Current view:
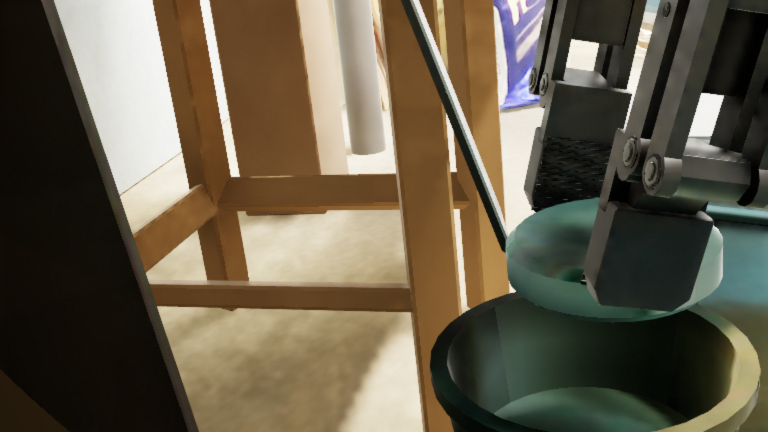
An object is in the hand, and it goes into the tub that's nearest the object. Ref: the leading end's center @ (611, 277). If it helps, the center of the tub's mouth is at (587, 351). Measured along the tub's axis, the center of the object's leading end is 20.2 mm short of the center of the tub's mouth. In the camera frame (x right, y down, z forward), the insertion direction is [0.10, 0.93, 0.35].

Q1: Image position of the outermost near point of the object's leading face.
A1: (614, 326)

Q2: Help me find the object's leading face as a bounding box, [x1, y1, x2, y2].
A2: [510, 238, 719, 326]

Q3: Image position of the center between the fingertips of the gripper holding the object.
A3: (588, 251)

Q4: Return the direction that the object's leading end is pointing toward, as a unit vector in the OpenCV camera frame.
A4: [0.12, 0.93, 0.34]

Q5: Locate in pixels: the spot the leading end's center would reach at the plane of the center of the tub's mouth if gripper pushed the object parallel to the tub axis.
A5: (612, 360)

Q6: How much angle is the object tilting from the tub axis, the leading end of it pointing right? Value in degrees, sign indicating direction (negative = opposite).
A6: 1

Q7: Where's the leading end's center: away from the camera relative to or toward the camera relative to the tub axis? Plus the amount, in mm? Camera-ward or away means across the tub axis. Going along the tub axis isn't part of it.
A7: 3.4 mm toward

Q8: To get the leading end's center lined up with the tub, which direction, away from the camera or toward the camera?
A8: Away
